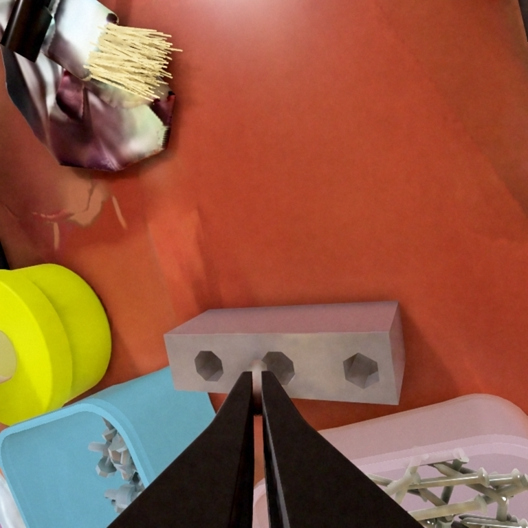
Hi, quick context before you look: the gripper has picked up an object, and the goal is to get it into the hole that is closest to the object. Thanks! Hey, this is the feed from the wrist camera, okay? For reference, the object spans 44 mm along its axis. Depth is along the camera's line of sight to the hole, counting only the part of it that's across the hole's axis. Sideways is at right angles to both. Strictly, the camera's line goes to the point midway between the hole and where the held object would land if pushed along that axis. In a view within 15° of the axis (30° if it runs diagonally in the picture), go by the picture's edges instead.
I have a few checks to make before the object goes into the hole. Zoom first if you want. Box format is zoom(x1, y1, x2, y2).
zoom(200, 300, 340, 440)
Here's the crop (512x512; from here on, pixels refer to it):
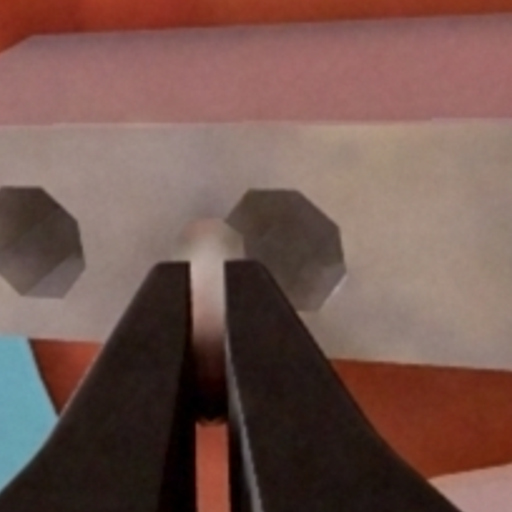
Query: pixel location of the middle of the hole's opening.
(283, 250)
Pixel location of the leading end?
(208, 253)
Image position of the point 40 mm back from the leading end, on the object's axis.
(210, 395)
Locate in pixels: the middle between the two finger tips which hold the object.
(208, 320)
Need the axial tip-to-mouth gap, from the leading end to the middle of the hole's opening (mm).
2.7 mm
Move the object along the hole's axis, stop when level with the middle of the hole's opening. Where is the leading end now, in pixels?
(219, 241)
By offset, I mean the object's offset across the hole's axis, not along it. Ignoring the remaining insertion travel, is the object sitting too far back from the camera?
Yes.
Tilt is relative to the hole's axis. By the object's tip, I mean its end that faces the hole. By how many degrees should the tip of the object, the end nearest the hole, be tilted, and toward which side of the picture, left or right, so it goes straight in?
11.3° to the right
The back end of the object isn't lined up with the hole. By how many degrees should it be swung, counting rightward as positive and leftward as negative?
-11.3°
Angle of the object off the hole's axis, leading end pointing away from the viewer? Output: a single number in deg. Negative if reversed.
25.9
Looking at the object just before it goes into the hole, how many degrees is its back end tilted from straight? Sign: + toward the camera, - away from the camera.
+25.9°
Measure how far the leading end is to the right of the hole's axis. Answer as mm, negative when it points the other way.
-5.4
